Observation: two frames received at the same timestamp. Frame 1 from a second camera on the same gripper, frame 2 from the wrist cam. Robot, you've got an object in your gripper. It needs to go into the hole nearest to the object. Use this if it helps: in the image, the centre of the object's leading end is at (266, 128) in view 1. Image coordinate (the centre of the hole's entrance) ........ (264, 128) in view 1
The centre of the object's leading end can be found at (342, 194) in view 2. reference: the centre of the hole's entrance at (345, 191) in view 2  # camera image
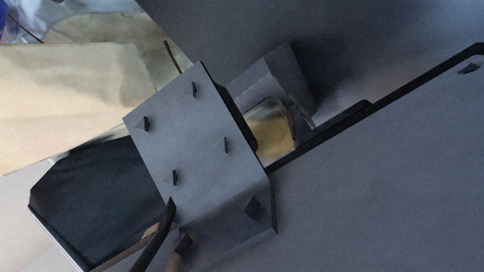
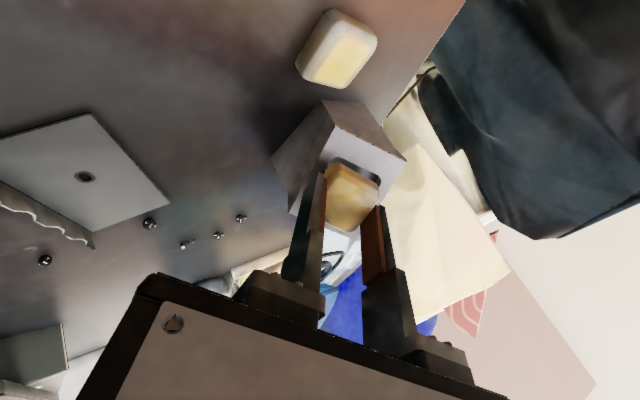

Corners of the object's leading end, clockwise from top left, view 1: (228, 123), (274, 92), (302, 132), (258, 159)
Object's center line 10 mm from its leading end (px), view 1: (268, 136)
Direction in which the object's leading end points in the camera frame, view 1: [-0.06, -0.51, 0.86]
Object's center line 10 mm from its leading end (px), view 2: (344, 203)
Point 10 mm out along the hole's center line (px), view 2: (347, 198)
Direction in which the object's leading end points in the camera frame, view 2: [-0.06, -0.50, 0.87]
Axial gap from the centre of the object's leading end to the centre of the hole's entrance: 3.4 mm
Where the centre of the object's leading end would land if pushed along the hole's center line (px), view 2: (341, 192)
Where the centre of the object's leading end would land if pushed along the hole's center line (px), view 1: (265, 125)
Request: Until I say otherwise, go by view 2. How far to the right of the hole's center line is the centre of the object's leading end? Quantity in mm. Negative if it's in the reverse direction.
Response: -2.4
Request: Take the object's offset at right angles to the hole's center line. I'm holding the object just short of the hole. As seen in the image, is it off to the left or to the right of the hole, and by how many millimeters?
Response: To the left, 2.4 mm
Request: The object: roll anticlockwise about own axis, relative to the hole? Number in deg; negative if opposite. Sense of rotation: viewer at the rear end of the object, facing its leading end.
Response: -3.6
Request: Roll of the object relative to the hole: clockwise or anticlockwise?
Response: Clockwise
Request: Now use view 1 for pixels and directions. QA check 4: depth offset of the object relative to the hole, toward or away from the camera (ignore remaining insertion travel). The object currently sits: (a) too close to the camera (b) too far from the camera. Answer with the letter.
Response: a
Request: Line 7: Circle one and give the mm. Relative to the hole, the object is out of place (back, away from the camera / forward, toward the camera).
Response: Forward, toward the camera, 2.2 mm
